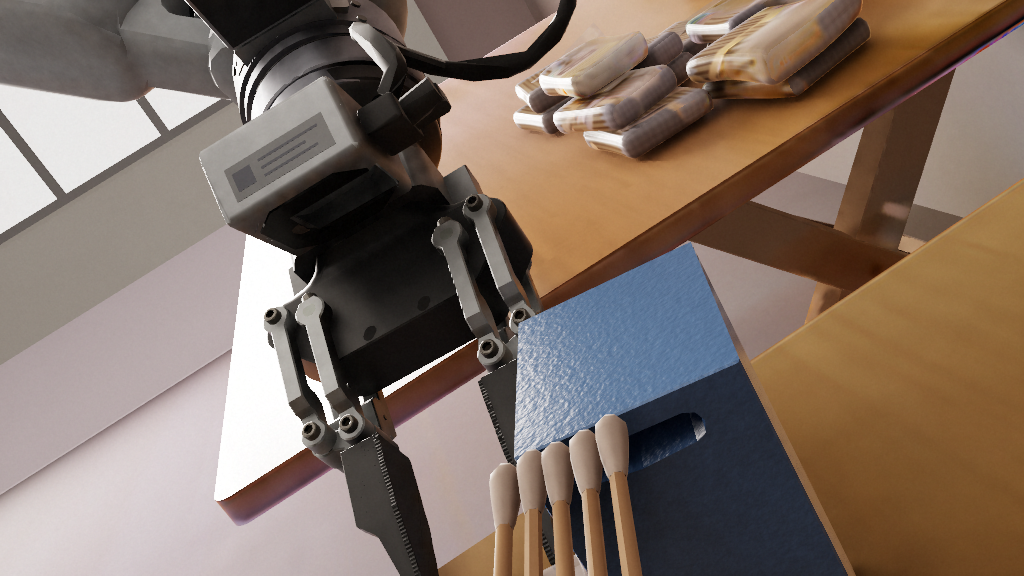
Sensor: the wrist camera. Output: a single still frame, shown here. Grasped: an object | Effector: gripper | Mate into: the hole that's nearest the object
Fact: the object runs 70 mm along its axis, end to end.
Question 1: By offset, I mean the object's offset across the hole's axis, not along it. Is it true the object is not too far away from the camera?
Yes

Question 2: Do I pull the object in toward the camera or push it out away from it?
Push it out away from the camera, 4.7 mm.

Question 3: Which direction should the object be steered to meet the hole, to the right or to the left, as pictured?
It should be steered to the right.

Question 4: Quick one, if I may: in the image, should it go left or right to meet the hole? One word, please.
right
